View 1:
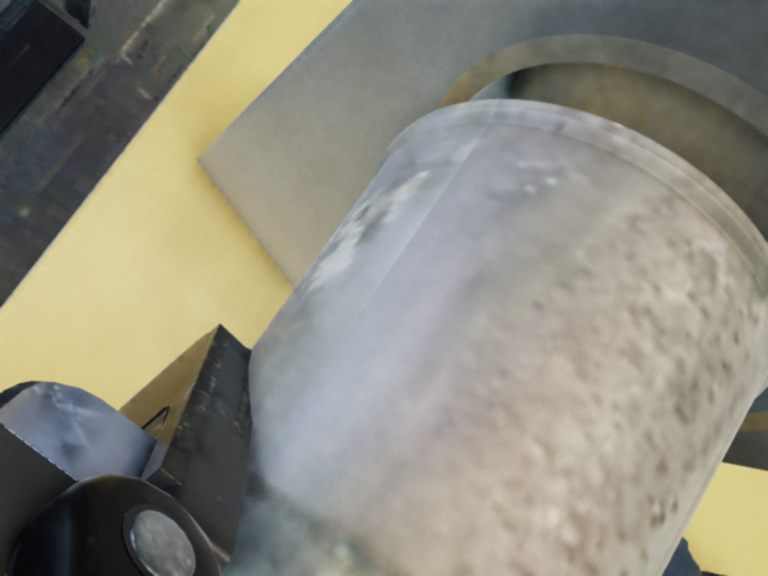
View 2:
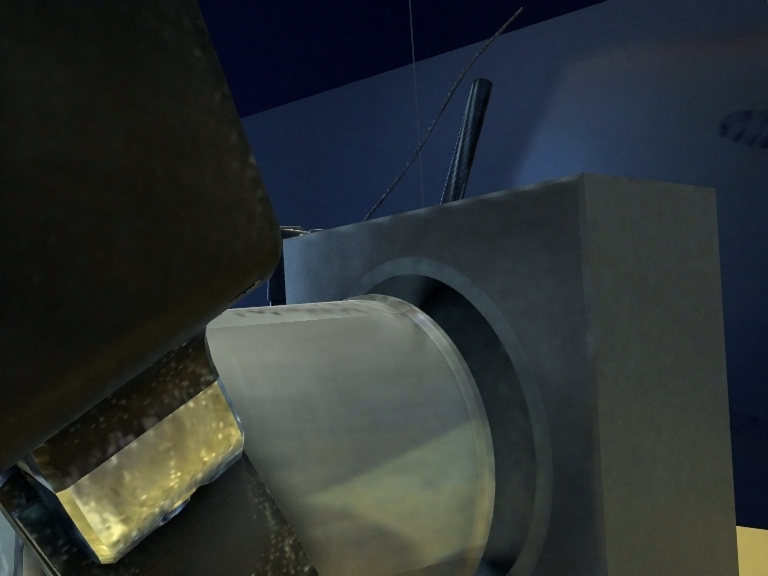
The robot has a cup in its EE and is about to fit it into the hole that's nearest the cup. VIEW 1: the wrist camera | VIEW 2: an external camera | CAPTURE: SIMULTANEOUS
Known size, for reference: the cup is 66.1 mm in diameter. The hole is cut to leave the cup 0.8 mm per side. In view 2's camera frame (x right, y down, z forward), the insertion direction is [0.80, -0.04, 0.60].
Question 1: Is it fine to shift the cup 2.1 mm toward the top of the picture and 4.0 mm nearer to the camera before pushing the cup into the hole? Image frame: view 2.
No. Tilt the cup's rear end 3 degrees toward the bottom of the picture and 7 degrees further from the camera, pivoting on its leading end. Then make that move, and guide it straight in.
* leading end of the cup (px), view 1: [549, 279]
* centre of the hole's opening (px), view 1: [603, 261]
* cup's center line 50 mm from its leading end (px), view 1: [366, 564]
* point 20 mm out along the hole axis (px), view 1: [532, 342]
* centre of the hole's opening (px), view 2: [413, 431]
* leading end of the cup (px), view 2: [372, 451]
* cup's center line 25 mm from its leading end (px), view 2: [271, 468]
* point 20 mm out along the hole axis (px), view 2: [334, 449]
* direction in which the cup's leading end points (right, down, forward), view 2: [0.73, 0.05, 0.68]
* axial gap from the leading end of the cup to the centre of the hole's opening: 8.6 mm
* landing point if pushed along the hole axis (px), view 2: [404, 443]
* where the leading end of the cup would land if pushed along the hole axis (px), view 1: [579, 247]

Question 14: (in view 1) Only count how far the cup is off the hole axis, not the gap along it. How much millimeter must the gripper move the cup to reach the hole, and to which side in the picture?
4.3 mm to the right

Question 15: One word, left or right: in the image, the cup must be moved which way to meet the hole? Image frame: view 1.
right
